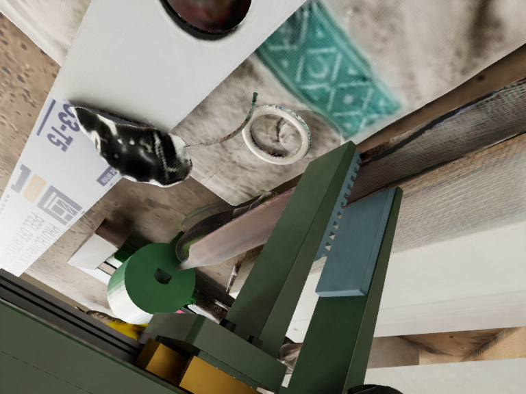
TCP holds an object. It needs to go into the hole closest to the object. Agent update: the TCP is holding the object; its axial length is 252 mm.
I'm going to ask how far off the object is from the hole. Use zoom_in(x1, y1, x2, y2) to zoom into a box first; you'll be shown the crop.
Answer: zoom_in(100, 230, 200, 330)
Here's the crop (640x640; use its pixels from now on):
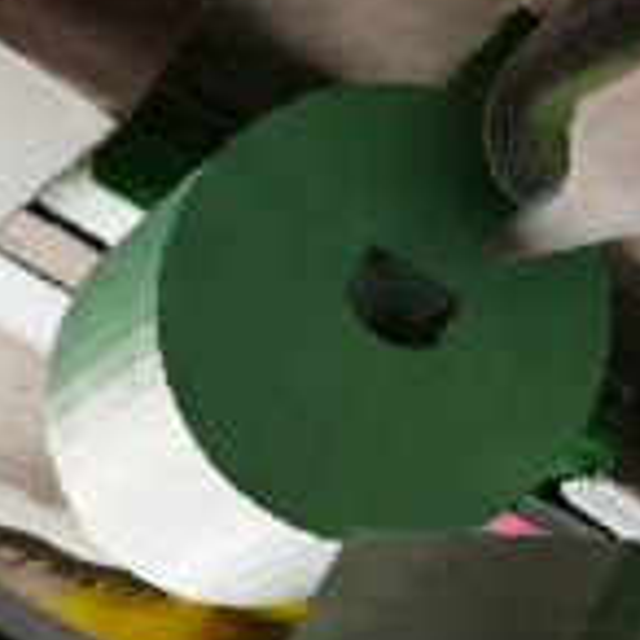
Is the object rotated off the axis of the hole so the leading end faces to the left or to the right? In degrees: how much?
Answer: right, 1°
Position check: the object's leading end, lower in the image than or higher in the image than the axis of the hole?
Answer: higher
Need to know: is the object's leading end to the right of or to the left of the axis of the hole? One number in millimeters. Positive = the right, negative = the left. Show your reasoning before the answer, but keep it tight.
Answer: Leading end at (488, 252), hole at (398, 303)
Gap along the axis ≈ 18.3 mm
Pushed straight in, it lands at (431, 288)
Its miss has a component of 29.8 px to the right
Scale that way ≈ 7.59 px/mm
Offset = 29.8 / 7.59 = 3.9 mm
Final answer: 3.9
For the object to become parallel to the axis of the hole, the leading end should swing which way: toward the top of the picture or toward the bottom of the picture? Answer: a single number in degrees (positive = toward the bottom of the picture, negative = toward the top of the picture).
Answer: 5
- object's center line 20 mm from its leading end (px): (553, 223)
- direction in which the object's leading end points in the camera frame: [-0.57, 0.33, 0.75]
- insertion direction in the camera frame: [-0.58, 0.40, 0.71]
